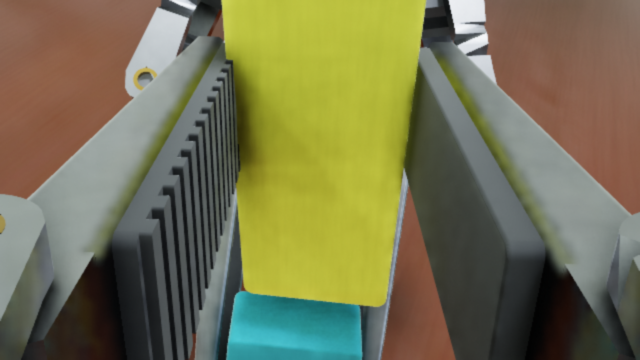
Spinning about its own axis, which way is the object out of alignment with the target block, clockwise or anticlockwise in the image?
It's out clockwise.

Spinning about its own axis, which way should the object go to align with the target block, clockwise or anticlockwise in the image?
It should go anticlockwise.

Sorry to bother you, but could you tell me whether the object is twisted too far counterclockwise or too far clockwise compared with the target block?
Clockwise

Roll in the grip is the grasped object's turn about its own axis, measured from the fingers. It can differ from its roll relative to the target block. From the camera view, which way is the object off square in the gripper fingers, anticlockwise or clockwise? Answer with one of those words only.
clockwise

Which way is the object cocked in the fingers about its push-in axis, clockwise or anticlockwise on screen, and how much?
clockwise, 6°

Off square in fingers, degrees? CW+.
+6°

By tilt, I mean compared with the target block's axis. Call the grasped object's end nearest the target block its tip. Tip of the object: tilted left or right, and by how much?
Right by 7°

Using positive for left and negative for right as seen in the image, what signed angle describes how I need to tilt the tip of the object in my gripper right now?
7°

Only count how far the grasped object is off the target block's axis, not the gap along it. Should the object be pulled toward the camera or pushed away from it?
pulled

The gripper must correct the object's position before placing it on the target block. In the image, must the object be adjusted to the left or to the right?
To the left

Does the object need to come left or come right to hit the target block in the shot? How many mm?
Left, 2.5 mm
